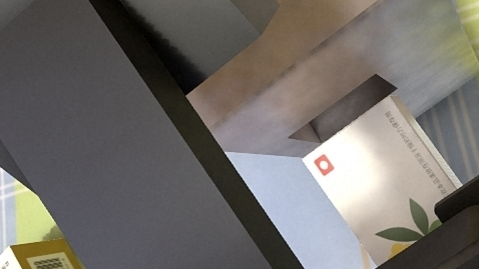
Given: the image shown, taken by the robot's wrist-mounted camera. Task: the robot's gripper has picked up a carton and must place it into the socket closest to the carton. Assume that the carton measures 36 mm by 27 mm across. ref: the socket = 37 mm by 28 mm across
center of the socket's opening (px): [345, 111]
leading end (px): [352, 124]
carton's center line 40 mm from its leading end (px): [419, 218]
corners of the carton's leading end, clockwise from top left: [300, 159], [389, 94], [397, 94], [321, 149]
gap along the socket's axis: 5.4 mm
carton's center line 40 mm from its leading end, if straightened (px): [413, 224]
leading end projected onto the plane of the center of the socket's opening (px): [344, 112]
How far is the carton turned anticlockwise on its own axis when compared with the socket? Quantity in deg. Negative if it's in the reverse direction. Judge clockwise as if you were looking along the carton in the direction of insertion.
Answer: -2.6
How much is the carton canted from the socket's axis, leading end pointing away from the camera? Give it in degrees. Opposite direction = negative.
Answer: -12.6
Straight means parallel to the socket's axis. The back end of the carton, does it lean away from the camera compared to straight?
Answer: Yes
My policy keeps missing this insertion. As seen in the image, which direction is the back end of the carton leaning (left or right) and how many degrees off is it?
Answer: Right, 3.9 degrees
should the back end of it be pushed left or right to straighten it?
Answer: left
